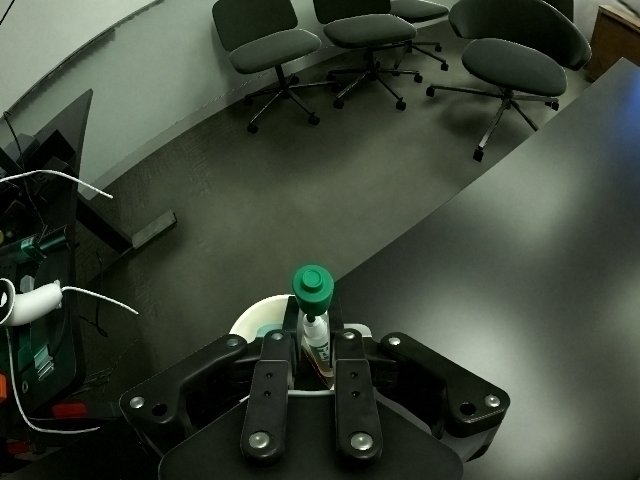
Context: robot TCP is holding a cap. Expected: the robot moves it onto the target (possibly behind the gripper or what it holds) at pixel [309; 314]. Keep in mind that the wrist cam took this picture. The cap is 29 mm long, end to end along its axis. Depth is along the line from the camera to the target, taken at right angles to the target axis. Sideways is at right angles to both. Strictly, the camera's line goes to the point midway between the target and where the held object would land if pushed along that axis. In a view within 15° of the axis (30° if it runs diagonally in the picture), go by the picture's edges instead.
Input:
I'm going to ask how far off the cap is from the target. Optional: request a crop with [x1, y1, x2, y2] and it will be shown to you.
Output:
[280, 240, 380, 340]
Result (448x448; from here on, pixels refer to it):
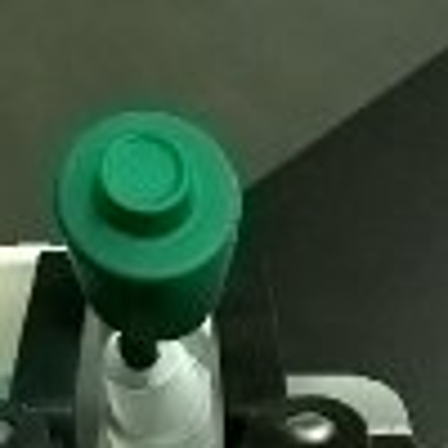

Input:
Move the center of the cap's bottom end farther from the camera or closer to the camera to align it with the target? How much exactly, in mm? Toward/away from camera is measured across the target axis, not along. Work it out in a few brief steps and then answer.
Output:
Leading end at [151, 276], target at [132, 333]
Gap along the axis ≈ 27.3 mm
Pushed straight on, it lands at [192, 350]
Its miss has a component of 45.5 px closer to the camera
Scale that way ≈ 6.98 px/mm
Offset = 45.5 / 6.98 = 6.5 mm
Answer: 6.5 mm farther

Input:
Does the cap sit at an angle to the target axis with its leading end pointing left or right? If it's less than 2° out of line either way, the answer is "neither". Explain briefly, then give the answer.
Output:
Leading end at [151, 276]
20 mm back along its center line: [146, 201]
If it were straight, that would be at [112, 205]
The difference has a component of 31.0 px right
At about 9.92 px/mm, that's 31.0 / 9.92 = 3.1 mm
Its rear end leans asin(3.1 / 20) = 9° that way, so its leading end points left
Answer: left

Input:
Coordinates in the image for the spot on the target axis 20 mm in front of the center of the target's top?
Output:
[97, 280]

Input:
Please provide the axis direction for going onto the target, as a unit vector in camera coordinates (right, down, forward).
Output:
[0.18, 0.54, 0.83]

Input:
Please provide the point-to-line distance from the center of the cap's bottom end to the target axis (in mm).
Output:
8.6

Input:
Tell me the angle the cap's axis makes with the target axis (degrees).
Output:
10
